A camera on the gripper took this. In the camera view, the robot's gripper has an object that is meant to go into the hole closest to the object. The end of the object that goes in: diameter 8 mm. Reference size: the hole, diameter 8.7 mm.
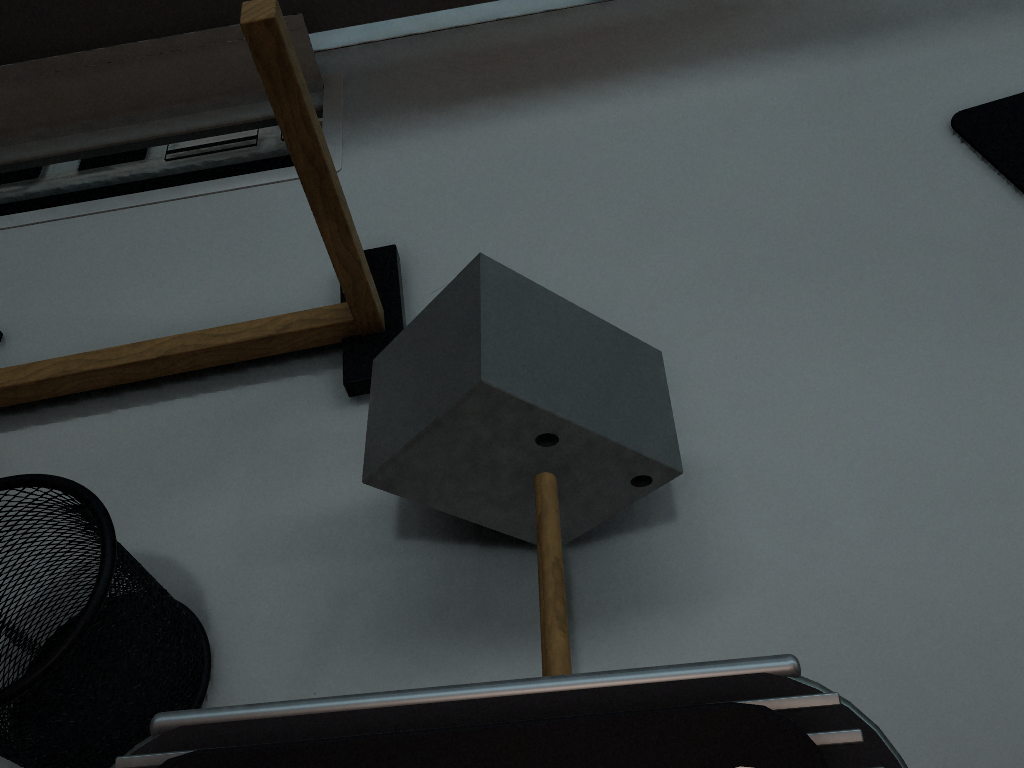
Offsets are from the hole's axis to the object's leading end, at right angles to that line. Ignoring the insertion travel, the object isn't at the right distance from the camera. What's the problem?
It's too close to the camera.
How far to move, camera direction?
2.6 mm away from the camera.
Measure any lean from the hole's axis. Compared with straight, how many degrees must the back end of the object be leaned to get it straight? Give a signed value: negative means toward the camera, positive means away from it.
+19°
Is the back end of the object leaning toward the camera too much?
Yes
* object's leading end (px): [545, 479]
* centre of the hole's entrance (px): [547, 440]
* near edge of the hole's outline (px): [546, 433]
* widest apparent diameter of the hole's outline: 24 px
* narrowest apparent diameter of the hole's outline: 14 px
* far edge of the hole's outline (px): [547, 446]
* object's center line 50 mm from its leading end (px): [551, 583]
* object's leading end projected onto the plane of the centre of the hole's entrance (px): [542, 436]
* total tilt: 19 degrees
